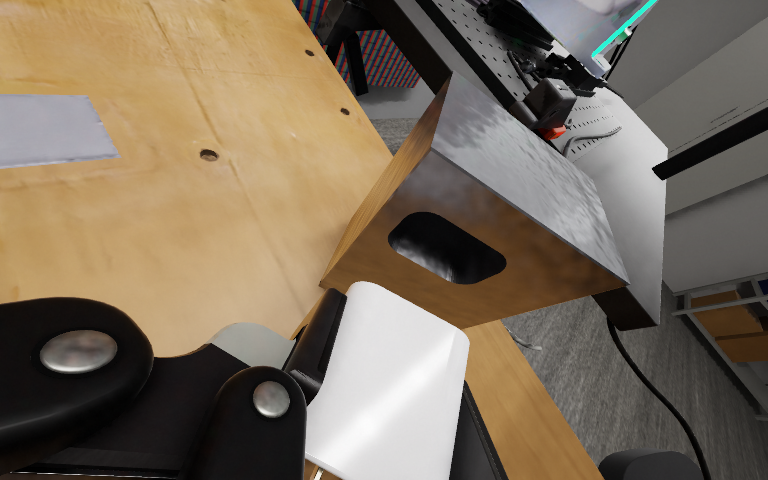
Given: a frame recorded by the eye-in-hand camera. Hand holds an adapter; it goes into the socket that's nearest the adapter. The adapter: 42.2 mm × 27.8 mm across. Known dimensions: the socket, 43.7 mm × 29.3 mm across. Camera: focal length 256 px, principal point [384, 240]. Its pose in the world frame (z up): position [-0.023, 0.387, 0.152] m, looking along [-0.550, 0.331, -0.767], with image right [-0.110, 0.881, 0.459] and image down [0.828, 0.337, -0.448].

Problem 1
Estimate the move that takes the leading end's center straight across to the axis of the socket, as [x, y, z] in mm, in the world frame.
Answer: [1.2, 6.4, 8.6]

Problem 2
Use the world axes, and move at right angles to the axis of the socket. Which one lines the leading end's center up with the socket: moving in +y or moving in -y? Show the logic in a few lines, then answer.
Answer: Move right ≈ 9.9 mm, along [0.16, 0.85, 0.50]
Move away from the camera ≈ -4.2 mm, along [0.09, 0.49, -0.87]
y: 9.9 × 0.85 + -4.2 × 0.49 = 6.4 mm
So: +y

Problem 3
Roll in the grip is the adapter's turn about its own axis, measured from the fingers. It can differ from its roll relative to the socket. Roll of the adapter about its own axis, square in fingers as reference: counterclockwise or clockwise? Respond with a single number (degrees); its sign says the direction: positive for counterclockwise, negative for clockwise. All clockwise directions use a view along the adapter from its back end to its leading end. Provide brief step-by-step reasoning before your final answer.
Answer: Across its leading end, its midline runs from [347, 292] to [457, 352]
Square in the fingers, that would run from [351, 287] to [449, 355]
So it's rolled about 12° counterclockwise
So: 12

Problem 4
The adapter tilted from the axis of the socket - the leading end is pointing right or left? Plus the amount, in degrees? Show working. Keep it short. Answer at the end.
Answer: Leading end at [402, 322]
30 mm back along its center line: [365, 422]
If it were straight, that would be at [376, 428]
The difference has a component of 11.4 px left
At about 3.83 px/mm, that's 11.4 / 3.83 = 3.0 mm
Its back end leans asin(3.0 / 30) = 6° that way, so its leading end points right
So: right, 6°

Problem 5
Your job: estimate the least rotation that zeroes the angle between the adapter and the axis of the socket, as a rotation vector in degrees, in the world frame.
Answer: [1, 3, 8]

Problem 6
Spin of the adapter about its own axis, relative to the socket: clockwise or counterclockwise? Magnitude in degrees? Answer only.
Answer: counterclockwise, 11°

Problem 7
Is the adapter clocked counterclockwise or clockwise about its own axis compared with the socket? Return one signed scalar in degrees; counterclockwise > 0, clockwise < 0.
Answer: 11

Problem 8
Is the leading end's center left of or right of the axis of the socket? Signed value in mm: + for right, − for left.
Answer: -9.9

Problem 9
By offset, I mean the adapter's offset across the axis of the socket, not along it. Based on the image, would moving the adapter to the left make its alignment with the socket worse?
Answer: Yes

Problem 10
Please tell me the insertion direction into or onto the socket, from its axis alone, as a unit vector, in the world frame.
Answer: [-0.98, 0.18, 0.00]

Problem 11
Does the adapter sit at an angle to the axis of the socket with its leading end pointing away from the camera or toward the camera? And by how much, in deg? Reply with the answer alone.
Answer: away, 7°

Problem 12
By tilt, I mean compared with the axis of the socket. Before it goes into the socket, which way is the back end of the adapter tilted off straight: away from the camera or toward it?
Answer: The back end is tilted 7° toward the camera.

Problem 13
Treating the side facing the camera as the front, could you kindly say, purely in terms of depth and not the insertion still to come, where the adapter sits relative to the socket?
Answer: Behind it

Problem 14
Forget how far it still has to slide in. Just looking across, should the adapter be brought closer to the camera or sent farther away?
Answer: closer

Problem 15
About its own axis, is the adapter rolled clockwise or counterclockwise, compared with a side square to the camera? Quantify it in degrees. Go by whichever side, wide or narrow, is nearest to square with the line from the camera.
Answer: clockwise, 12°
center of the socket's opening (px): [444, 252]
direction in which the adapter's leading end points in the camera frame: [0.36, -0.65, 0.66]
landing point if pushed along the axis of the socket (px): [418, 254]
